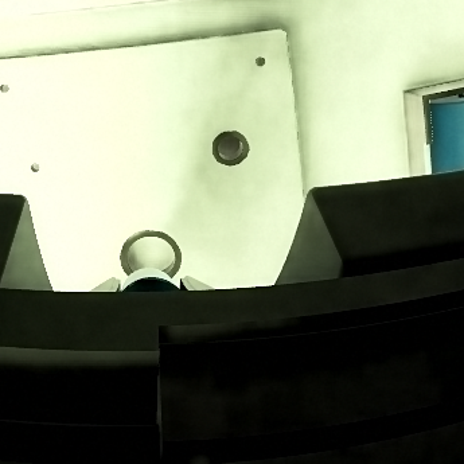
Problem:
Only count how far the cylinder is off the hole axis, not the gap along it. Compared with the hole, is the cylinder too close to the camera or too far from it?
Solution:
Too close
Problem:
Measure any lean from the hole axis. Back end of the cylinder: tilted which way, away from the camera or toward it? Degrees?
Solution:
Toward the camera, 19°
